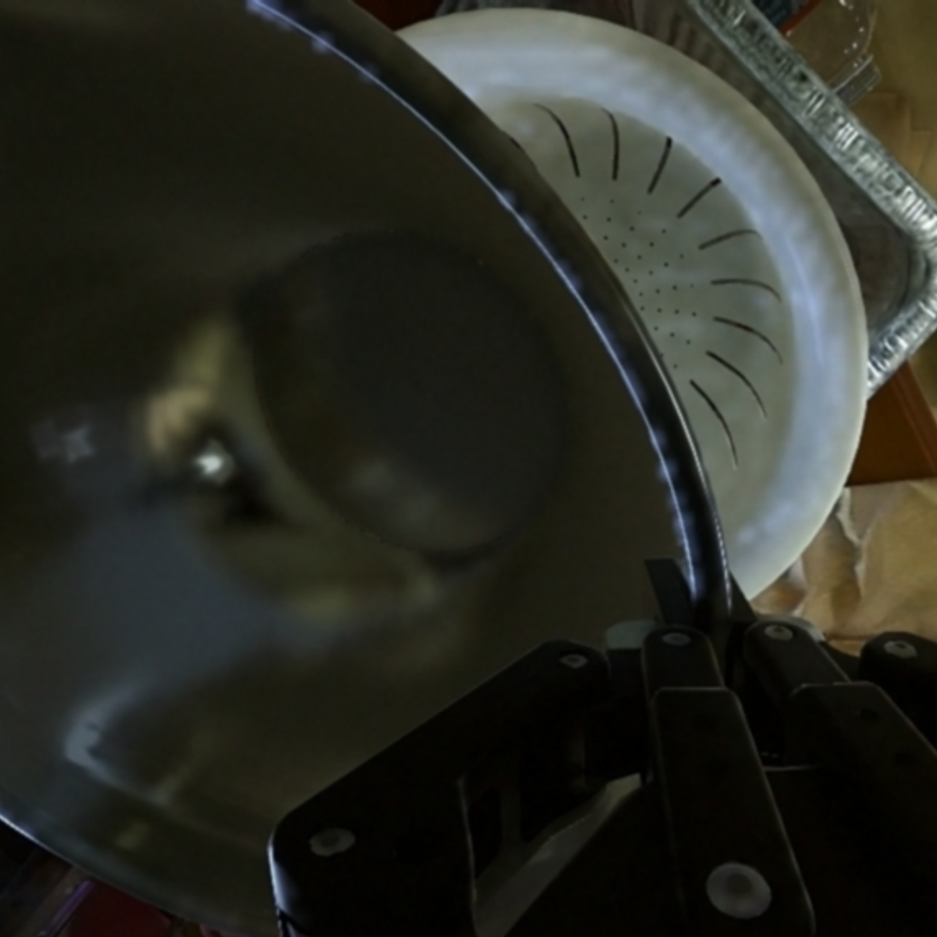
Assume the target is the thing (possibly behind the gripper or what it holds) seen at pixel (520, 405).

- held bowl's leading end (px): (405, 406)
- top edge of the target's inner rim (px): (507, 41)
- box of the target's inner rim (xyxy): [242, 43, 840, 640]
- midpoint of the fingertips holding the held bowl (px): (680, 595)
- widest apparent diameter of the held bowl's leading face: 358 px
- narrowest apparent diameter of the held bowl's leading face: 294 px
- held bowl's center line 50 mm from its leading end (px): (340, 456)
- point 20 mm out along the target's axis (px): (505, 425)
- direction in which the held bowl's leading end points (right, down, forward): [0.23, -0.46, 0.85]
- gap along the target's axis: 26.6 mm
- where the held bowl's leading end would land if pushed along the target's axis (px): (431, 381)

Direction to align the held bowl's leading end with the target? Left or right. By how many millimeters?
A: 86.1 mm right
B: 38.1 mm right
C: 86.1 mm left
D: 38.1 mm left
B

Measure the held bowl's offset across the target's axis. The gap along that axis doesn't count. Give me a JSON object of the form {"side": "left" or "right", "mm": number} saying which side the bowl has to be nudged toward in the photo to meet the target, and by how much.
{"side": "right", "mm": 38.1}

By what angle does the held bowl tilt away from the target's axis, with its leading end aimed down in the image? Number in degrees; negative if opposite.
4

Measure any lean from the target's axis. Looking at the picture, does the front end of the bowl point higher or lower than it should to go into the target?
lower

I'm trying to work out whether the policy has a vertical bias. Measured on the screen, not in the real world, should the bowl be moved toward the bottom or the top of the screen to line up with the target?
Bottom
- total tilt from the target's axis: 4°
